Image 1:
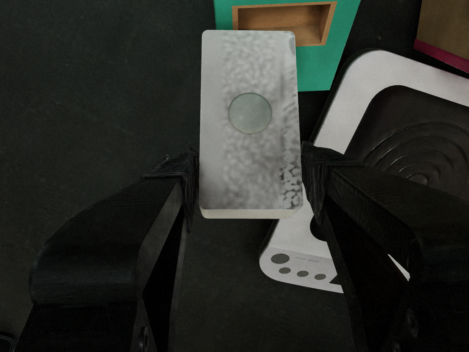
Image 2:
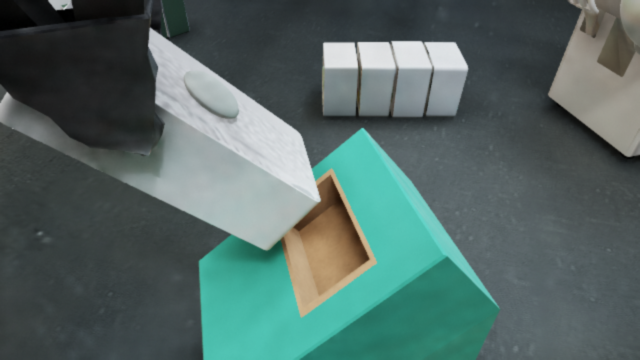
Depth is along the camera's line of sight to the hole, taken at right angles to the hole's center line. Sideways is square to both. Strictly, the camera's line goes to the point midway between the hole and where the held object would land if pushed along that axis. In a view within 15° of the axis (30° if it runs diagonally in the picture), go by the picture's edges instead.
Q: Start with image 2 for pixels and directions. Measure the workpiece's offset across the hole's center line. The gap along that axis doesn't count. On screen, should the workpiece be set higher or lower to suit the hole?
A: lower

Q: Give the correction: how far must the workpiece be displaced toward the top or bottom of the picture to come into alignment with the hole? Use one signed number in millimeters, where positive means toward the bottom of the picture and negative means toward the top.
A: +5.0 mm

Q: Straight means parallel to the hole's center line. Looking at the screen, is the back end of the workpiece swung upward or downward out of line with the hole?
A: downward

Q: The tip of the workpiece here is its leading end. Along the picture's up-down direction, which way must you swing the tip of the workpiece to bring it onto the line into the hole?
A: Downward

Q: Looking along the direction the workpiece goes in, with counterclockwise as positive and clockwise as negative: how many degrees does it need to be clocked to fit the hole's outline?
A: 3°

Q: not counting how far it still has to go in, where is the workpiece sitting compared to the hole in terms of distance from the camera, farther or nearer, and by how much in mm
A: farther, 14.3 mm

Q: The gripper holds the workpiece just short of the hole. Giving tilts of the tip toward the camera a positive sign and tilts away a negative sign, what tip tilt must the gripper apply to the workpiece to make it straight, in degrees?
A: -5°

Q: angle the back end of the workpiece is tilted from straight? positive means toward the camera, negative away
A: -5°
